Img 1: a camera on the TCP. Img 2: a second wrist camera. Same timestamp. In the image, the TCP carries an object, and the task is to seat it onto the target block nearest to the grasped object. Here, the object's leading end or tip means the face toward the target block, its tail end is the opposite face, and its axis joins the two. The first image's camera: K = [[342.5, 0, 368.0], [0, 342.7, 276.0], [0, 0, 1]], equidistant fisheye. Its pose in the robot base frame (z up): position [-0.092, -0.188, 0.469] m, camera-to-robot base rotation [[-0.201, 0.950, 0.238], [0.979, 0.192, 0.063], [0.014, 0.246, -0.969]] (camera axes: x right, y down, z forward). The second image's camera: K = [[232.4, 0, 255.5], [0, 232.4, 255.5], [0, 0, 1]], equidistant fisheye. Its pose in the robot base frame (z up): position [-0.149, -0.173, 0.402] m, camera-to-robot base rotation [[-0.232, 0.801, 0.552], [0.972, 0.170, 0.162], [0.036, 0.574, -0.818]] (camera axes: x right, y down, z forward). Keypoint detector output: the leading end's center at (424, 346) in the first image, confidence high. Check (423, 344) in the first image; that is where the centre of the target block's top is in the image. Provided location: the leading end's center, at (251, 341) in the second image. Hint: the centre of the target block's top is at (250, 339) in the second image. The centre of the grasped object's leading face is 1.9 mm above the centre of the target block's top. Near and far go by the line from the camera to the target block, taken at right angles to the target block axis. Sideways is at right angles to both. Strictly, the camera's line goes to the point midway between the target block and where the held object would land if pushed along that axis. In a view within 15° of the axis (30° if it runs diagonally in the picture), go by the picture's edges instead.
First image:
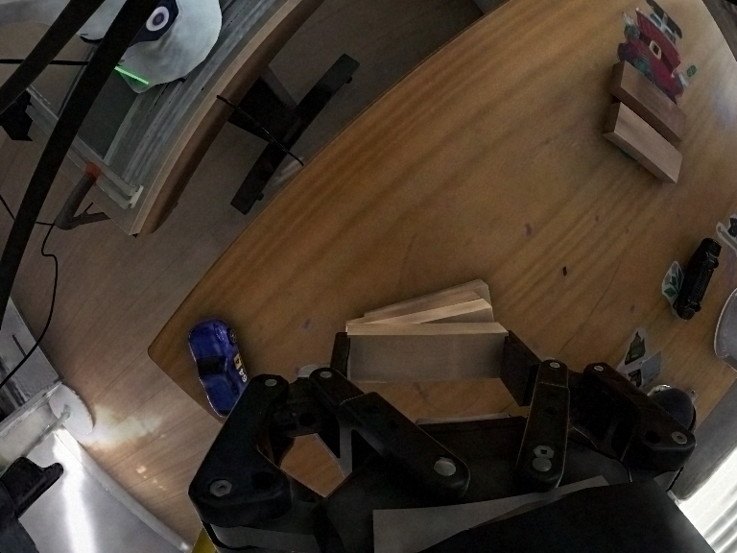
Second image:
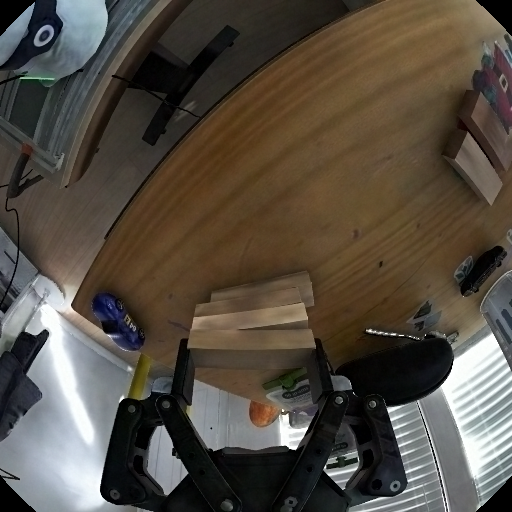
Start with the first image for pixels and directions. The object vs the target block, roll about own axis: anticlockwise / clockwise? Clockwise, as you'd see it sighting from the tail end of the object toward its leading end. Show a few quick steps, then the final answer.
Across its leading end, its midline runs from (348, 346) to (494, 343)
Matched to the target block, that would run from (350, 360) to (495, 329)
So it's rolled about 12° clockwise
Final answer: clockwise
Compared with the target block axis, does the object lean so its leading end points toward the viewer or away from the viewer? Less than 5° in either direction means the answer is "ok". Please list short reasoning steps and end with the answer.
If it were straight, the object would be seen about 28° from end-on
It's seen about 26° from end-on
Its tail end leans 28 - 26 = 2° toward the viewer, so its leading end points away from the viewer
Final answer: ok
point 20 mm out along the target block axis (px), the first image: (430, 363)
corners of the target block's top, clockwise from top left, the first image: (343, 337), (492, 306), (495, 349), (355, 380)
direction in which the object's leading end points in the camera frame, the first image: [-0.01, -0.22, 0.98]
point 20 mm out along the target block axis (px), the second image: (251, 366)
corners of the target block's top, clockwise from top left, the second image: (189, 333), (308, 318), (308, 341), (202, 353)
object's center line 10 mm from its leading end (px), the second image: (251, 354)
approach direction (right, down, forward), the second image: [-0.04, -0.57, 0.82]
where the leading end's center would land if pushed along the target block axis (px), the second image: (250, 339)
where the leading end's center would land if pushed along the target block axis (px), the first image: (423, 344)
